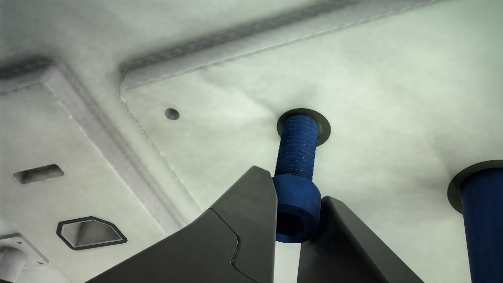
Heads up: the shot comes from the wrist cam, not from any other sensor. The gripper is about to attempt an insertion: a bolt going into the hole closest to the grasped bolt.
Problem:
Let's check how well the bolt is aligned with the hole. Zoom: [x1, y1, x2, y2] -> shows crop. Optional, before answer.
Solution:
[210, 70, 360, 220]
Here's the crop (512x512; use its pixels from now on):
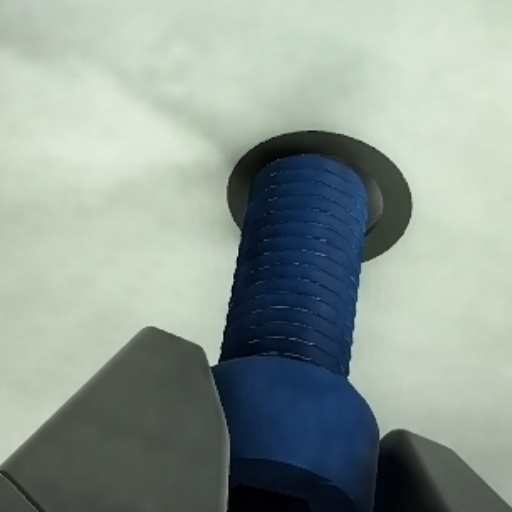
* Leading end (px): [308, 198]
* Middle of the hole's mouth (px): [318, 201]
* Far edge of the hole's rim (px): [312, 247]
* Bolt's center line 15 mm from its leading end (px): [284, 359]
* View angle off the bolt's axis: 43 degrees
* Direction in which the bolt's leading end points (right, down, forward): [0.16, -0.69, 0.70]
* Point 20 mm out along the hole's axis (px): [287, 417]
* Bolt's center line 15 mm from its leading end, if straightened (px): [284, 358]
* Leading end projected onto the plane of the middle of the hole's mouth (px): [310, 183]
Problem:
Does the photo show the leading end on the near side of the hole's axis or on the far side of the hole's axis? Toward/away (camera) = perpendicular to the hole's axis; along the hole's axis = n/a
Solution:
Near side
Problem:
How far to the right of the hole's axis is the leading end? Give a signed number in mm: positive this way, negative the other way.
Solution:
-1
